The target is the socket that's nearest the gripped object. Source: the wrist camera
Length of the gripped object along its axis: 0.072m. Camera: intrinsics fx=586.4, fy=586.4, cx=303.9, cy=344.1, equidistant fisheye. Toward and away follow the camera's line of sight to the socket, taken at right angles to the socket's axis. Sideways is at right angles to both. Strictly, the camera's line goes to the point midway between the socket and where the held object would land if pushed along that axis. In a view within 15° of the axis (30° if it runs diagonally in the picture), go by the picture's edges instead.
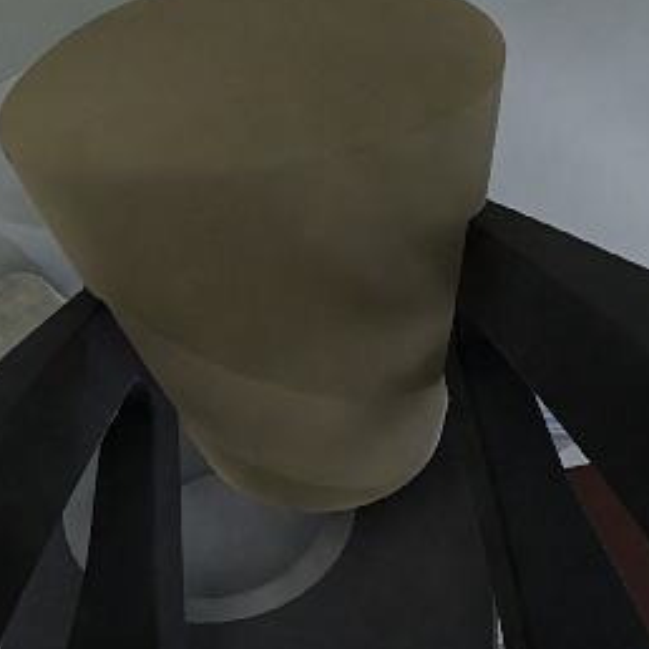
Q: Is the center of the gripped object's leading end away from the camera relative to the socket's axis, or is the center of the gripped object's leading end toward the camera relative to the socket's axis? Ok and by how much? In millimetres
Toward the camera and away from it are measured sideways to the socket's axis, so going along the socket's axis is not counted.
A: 2.4 mm away
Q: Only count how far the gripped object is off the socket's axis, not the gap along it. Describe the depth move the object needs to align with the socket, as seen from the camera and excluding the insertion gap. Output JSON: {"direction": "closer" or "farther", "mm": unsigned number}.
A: {"direction": "closer", "mm": 2.4}
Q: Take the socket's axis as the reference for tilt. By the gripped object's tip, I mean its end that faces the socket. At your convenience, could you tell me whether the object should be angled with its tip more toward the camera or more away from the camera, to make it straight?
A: Away
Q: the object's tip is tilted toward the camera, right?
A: yes
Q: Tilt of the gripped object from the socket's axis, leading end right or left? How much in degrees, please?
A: 0°
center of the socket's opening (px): (200, 500)
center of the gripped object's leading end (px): (320, 421)
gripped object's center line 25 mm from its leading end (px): (304, 345)
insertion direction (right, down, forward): [0.09, 0.51, 0.85]
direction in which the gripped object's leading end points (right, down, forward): [0.11, 0.53, 0.84]
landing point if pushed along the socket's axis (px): (321, 430)
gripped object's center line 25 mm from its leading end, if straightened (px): (308, 349)
